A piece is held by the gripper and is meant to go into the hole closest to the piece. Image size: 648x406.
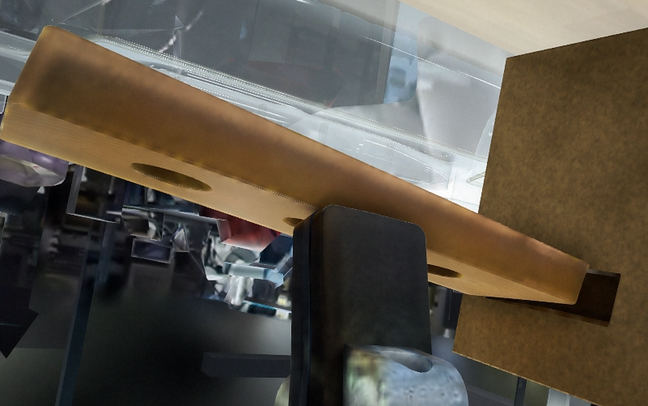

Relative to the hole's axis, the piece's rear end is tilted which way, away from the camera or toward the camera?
Away

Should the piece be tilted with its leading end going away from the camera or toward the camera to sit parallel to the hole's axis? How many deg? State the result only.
Away, 3 degrees

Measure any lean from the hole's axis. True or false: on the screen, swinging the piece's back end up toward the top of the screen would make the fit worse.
True

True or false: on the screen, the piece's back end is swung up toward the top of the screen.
True

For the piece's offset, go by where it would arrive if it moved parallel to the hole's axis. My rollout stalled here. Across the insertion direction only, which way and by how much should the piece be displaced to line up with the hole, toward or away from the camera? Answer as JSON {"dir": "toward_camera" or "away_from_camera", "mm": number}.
{"dir": "toward_camera", "mm": 3.3}

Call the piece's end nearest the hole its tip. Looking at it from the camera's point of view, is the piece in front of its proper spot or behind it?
behind

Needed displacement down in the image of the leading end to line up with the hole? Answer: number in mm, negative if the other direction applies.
+0.3

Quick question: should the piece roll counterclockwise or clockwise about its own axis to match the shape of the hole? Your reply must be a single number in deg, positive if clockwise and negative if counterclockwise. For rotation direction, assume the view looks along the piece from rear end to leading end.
+5

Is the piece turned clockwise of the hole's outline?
No.

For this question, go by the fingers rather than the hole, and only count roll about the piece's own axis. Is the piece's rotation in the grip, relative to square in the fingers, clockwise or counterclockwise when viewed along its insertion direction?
Clockwise

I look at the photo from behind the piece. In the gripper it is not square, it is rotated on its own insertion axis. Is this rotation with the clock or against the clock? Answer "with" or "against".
with
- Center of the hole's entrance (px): (545, 287)
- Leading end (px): (527, 282)
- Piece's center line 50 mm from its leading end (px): (360, 217)
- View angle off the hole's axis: 44 degrees
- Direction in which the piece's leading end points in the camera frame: [0.80, 0.31, 0.52]
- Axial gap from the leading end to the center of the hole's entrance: 3.1 mm
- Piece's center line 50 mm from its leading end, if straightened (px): (357, 251)
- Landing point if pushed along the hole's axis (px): (536, 284)
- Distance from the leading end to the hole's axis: 3.4 mm
